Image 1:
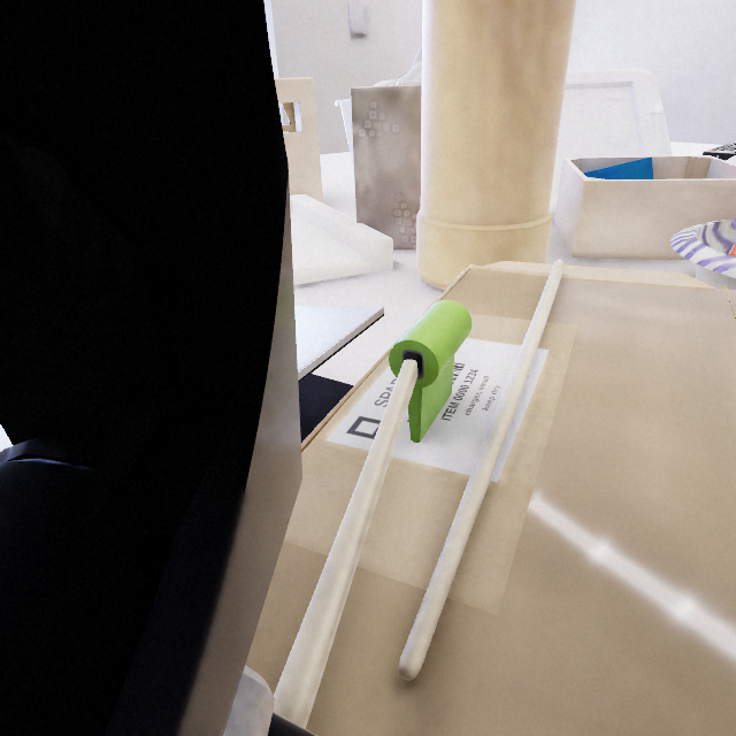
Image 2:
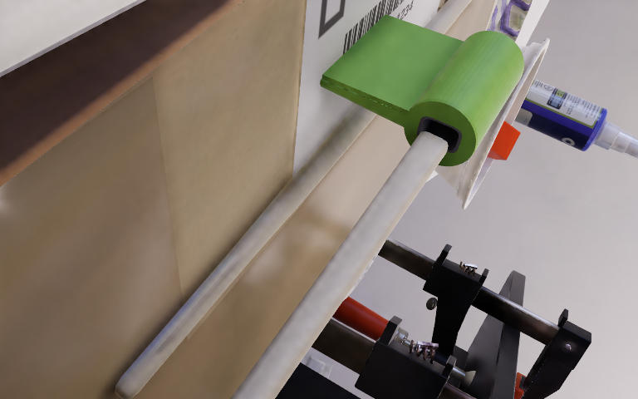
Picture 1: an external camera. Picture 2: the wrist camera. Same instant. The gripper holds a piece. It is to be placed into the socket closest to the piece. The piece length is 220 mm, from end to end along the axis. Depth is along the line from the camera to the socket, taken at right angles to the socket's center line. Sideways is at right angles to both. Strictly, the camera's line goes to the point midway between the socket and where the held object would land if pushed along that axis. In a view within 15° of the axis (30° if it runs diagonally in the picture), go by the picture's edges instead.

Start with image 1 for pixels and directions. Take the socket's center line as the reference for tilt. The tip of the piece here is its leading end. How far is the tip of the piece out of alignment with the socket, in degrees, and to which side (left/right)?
10.9 degrees, left
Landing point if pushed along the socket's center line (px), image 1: (413, 364)
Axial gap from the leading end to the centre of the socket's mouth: 1.9 mm
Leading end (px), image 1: (410, 368)
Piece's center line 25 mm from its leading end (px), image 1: (388, 430)
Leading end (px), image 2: (434, 141)
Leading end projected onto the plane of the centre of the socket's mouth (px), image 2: (438, 135)
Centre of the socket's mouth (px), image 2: (438, 134)
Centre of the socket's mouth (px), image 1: (413, 364)
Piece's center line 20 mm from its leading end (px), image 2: (377, 223)
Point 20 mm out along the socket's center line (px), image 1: (378, 405)
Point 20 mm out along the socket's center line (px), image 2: (390, 202)
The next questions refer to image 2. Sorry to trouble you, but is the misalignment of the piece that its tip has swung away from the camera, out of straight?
No
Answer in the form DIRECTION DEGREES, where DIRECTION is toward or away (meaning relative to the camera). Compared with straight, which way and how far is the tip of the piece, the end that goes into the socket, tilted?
toward 11.9
